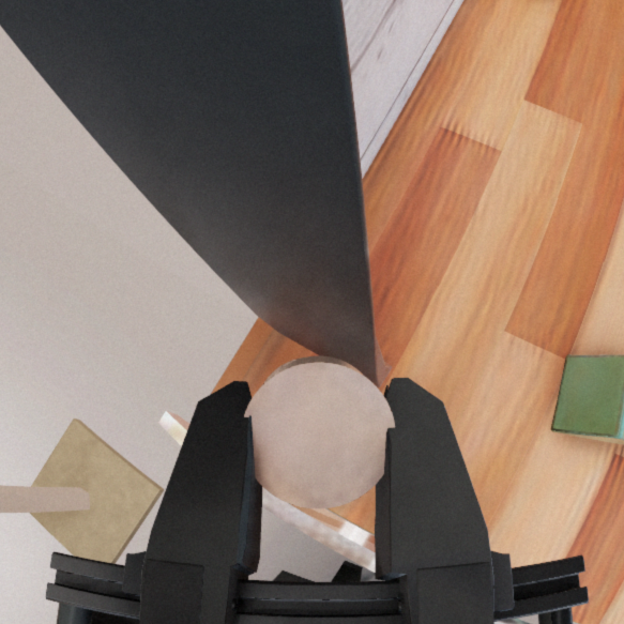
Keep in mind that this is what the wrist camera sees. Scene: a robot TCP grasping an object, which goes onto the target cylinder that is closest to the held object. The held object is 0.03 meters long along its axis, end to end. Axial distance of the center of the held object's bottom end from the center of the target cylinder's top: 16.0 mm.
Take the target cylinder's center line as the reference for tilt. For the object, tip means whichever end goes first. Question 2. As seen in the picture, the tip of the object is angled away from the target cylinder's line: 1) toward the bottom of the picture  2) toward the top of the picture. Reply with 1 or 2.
2

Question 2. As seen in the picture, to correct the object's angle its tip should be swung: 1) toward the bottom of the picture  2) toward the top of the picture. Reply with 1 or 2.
1

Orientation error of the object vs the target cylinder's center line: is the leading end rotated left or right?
Left

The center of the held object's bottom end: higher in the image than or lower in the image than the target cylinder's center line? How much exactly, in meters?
Lower, 0.0027 m

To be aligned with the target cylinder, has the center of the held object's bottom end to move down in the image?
No
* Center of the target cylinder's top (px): x=308, y=409
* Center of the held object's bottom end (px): x=318, y=414
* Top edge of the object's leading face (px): x=317, y=355
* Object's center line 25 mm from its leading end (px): x=318, y=432
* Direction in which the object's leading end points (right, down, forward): [0.03, 0.26, 0.97]
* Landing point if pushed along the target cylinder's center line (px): x=326, y=418
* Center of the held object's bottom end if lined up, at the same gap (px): x=297, y=403
